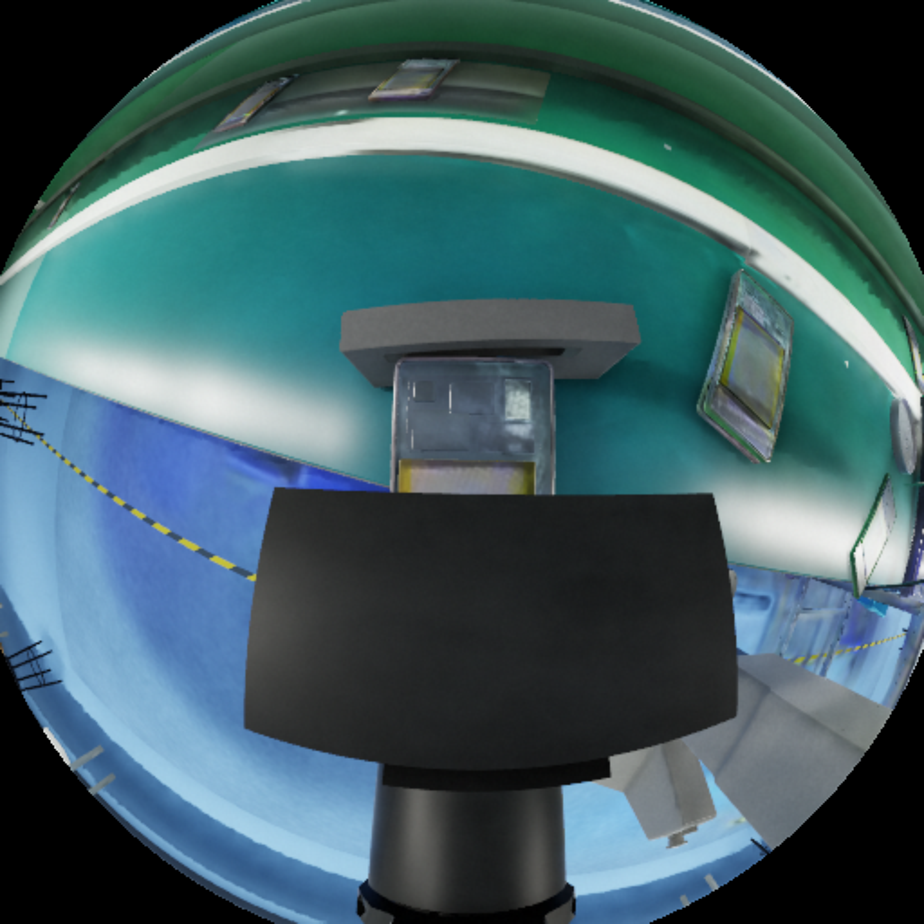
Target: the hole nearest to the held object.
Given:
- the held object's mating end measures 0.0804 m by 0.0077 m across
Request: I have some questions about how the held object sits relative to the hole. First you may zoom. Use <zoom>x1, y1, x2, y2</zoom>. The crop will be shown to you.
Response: <zoom>270, 220, 600, 550</zoom>
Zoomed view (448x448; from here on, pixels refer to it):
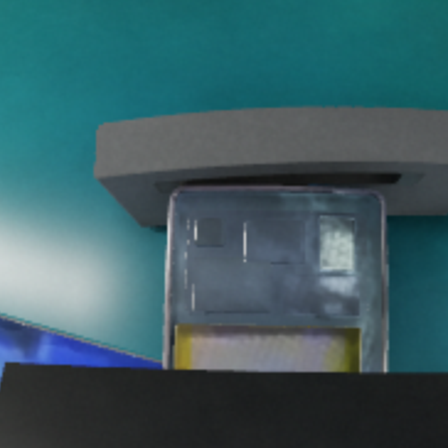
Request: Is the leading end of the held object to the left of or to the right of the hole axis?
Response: left
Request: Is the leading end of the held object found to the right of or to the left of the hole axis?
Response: left
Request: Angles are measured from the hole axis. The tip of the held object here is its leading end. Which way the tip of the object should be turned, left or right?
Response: It should be turned to the left.
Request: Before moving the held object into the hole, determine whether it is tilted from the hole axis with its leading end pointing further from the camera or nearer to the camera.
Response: nearer
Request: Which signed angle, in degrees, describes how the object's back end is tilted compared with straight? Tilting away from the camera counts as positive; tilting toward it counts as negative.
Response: +2°
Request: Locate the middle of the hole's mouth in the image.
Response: [291, 180]
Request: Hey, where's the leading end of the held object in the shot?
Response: [278, 187]
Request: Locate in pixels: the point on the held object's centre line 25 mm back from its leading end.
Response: [277, 252]
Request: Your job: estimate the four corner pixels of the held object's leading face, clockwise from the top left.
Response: [175, 184], [381, 189], [377, 195], [179, 190]
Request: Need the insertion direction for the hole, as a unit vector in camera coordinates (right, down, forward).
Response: [-0.05, -1.00, 0.07]
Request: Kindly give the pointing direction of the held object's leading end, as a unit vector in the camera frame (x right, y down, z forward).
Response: [0.02, -1.00, 0.03]
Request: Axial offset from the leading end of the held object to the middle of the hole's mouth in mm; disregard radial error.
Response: 2.9 mm
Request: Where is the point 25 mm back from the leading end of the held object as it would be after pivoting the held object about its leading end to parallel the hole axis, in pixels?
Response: [282, 252]
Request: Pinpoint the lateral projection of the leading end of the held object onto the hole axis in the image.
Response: [292, 187]
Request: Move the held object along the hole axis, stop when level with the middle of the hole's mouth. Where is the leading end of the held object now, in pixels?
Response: [278, 180]
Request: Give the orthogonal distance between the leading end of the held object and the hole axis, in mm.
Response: 5.0 mm
